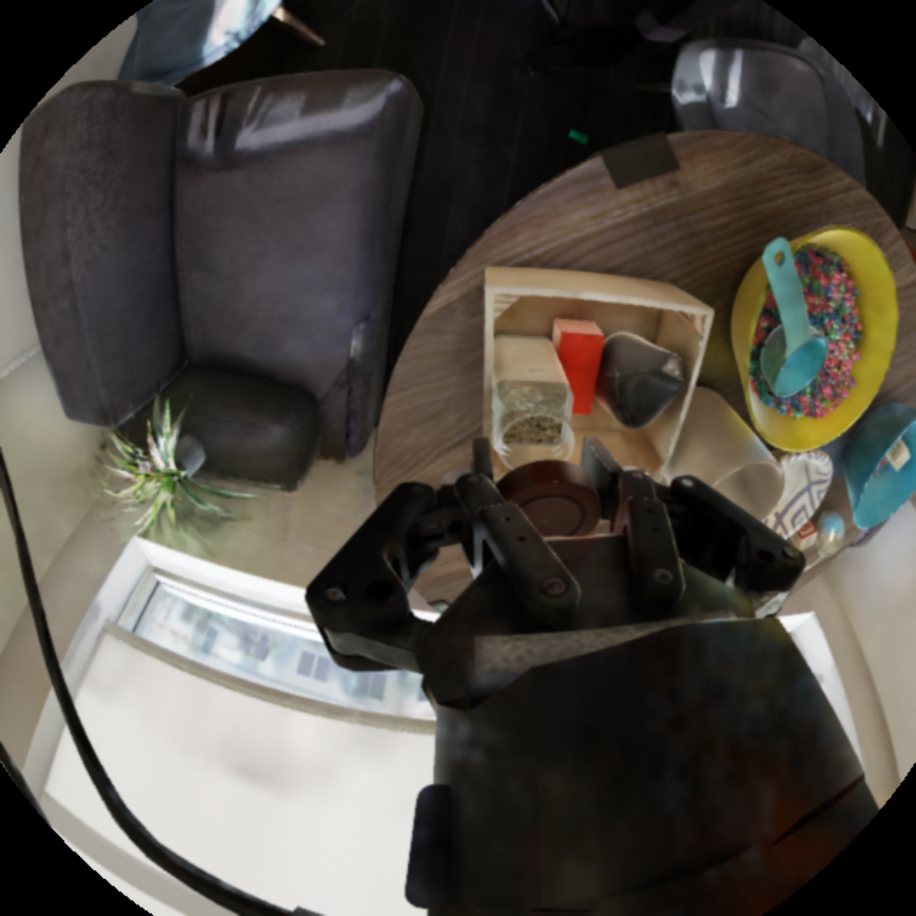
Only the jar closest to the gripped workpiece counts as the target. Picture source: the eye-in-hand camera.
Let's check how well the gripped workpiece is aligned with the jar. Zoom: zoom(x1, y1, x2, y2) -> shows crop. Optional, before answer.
zoom(430, 330, 650, 550)
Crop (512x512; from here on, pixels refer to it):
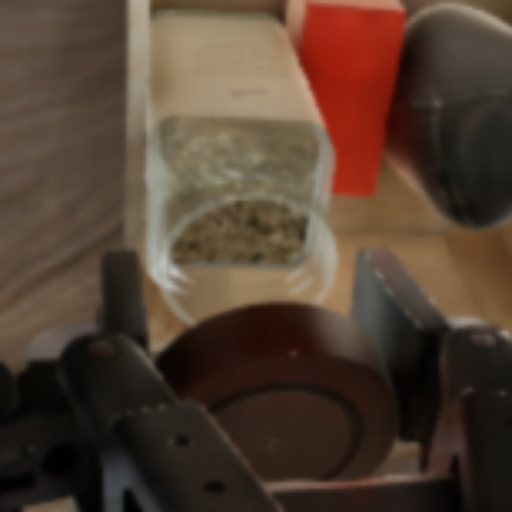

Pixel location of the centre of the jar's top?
(248, 270)

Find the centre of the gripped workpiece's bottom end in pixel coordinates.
(263, 395)

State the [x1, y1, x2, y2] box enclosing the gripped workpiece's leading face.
[140, 301, 383, 472]

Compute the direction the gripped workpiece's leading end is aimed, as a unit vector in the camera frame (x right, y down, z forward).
[0.02, -0.65, 0.76]

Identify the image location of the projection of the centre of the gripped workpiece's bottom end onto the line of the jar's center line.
(268, 395)

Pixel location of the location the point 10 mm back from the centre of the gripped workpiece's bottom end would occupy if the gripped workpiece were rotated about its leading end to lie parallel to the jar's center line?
(269, 436)

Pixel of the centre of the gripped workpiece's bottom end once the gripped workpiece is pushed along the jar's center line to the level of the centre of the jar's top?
(244, 269)

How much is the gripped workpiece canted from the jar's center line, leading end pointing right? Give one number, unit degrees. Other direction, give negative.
-2

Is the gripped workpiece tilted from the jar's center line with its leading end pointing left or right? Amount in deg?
2° left
